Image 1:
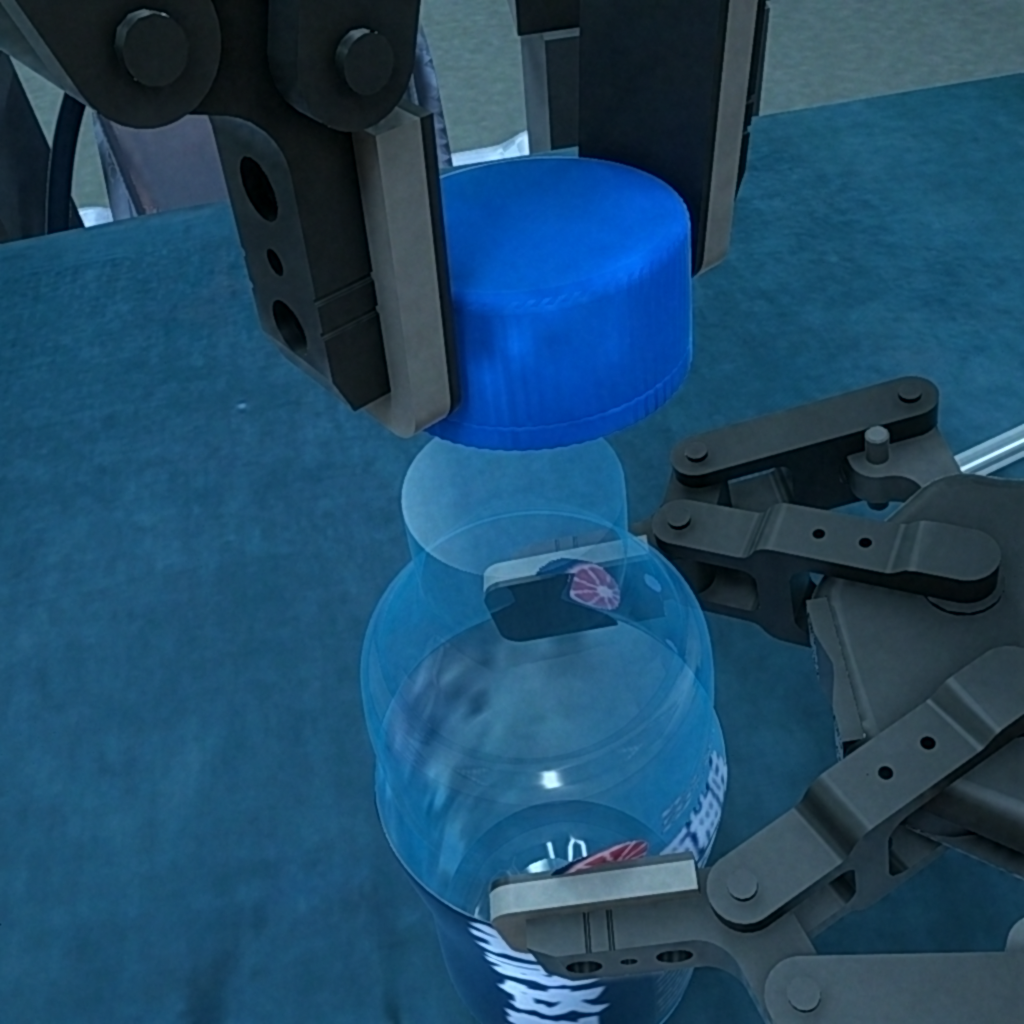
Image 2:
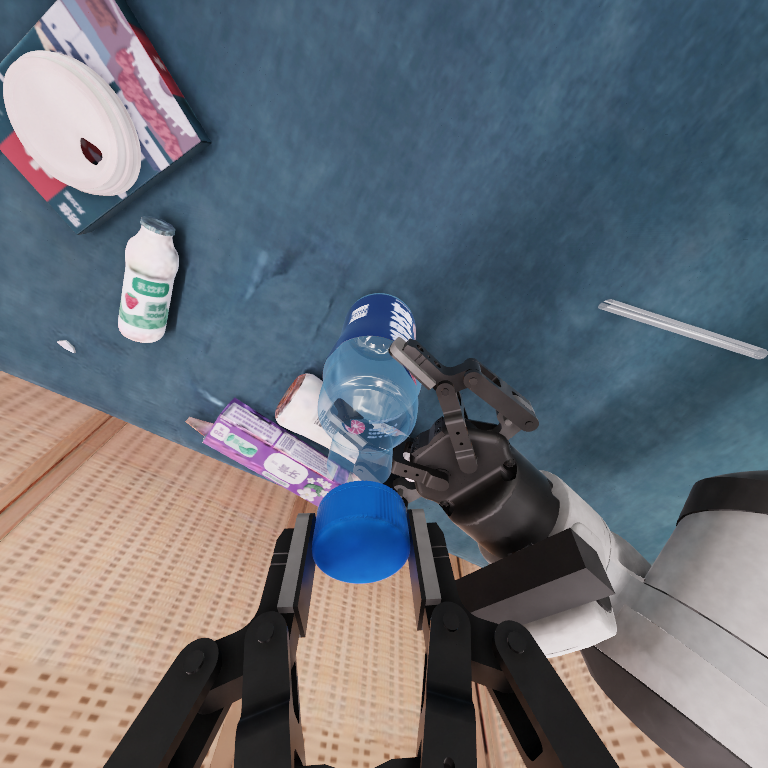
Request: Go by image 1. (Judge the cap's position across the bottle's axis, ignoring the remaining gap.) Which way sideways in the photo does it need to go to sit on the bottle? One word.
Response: left

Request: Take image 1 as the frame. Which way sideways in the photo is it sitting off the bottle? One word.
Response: right

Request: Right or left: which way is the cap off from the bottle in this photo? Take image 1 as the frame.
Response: It's off to the right.

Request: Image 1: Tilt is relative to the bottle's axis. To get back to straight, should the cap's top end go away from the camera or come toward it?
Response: Toward

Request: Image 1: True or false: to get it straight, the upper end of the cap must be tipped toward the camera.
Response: True

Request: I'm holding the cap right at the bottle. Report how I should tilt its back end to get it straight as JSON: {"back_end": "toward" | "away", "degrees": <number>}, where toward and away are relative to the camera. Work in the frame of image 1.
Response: {"back_end": "toward", "degrees": 10}
